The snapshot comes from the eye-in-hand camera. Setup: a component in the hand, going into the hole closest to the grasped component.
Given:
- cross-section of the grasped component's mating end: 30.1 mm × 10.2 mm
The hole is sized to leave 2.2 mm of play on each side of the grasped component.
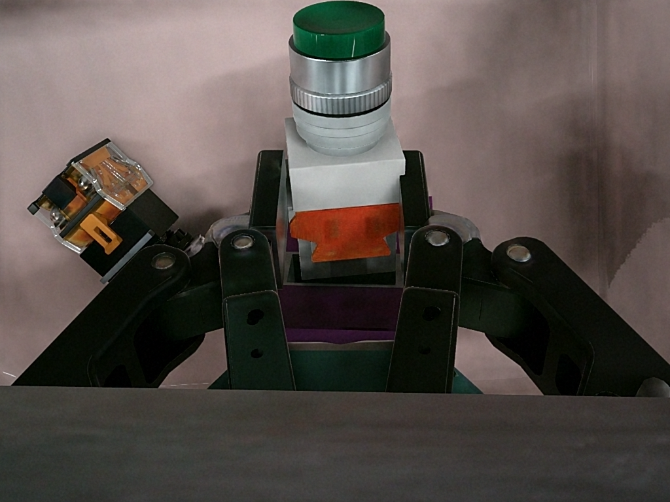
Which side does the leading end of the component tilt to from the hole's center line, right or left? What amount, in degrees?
0°
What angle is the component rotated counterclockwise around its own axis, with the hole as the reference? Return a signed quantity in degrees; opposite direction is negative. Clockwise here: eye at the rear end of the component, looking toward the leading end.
10
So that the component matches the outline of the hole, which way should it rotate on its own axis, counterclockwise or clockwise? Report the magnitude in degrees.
Clockwise, 10°
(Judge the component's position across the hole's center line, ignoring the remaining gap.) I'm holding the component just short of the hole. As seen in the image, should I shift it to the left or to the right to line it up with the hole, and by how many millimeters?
To the left, 2 mm
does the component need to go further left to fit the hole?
yes
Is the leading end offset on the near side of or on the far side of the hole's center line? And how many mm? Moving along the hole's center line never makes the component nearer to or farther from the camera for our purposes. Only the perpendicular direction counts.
0 mm
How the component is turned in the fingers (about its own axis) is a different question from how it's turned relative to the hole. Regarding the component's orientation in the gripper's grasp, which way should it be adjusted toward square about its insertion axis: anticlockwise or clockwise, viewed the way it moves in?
Clockwise
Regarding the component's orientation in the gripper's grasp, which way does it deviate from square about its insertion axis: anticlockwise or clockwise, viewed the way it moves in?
Anticlockwise
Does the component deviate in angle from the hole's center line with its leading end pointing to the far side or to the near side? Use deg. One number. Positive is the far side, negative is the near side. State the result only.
1
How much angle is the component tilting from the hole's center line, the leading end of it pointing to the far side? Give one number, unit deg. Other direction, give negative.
1
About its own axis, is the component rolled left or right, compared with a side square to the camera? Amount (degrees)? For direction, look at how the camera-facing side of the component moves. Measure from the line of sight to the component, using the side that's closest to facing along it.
Right, 5°
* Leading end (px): [347, 265]
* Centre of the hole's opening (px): [342, 269]
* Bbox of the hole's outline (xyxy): [286, 254, 396, 285]
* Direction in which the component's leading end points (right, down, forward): [0.04, 0.77, 0.63]
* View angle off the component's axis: 49°
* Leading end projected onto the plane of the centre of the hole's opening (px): [347, 268]
